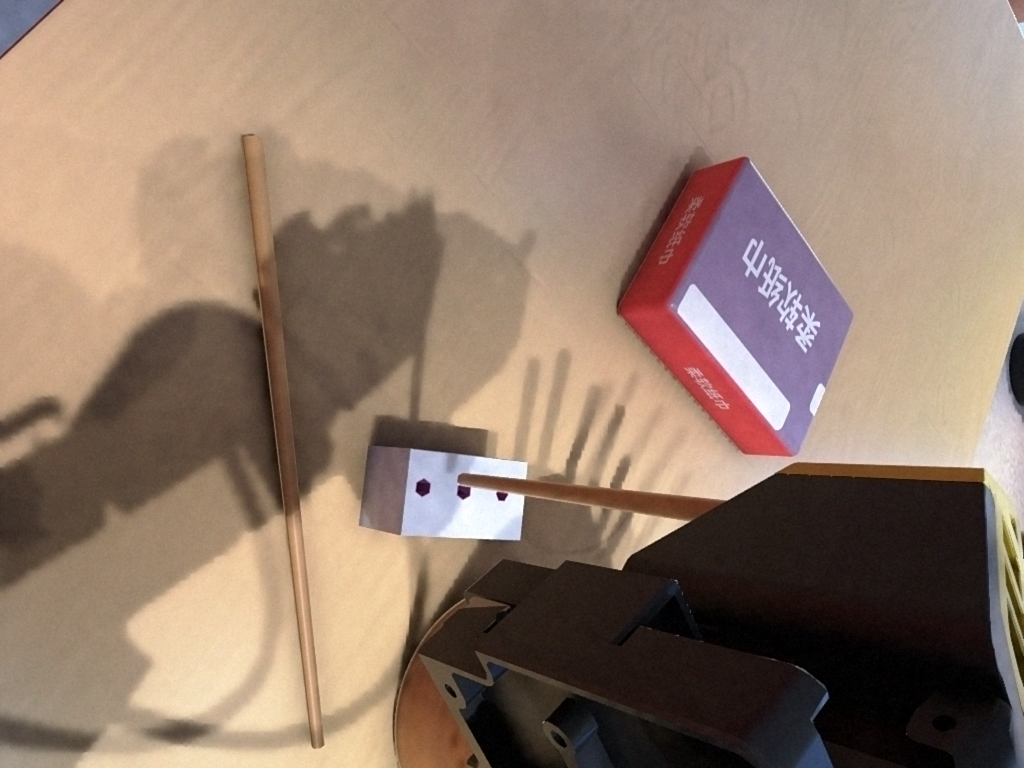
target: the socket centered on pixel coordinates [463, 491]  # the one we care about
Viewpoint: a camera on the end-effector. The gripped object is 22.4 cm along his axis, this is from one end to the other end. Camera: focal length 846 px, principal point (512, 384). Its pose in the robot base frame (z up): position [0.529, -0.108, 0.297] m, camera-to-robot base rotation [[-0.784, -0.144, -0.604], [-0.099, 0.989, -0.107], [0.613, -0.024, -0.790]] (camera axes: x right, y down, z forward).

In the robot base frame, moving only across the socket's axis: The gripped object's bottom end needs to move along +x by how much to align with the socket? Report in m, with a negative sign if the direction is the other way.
-0.008
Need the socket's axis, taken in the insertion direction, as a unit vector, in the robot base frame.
[0.00, 0.00, -1.00]
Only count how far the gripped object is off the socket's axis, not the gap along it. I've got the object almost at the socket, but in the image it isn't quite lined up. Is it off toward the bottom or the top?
top
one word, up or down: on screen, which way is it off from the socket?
up
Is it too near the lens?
Yes
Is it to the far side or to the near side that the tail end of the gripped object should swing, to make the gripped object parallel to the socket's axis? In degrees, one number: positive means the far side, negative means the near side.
3
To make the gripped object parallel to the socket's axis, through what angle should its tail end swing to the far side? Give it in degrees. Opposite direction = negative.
3
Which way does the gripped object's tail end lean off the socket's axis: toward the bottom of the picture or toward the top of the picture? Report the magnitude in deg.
0 deg
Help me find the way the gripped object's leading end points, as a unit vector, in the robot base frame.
[-0.06, -0.01, -1.00]
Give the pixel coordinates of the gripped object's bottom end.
(462, 479)
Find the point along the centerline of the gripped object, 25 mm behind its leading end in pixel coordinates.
(500, 484)
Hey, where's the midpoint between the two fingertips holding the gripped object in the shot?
(983, 524)
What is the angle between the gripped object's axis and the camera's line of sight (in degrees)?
31
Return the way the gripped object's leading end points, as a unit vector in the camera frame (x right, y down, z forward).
[-0.56, 0.03, 0.83]
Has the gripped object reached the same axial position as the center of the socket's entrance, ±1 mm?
no
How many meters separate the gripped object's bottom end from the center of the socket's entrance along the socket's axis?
0.009 m
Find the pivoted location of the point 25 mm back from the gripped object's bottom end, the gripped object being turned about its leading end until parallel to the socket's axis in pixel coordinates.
(503, 484)
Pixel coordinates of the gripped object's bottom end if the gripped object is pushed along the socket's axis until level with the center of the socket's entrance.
(447, 477)
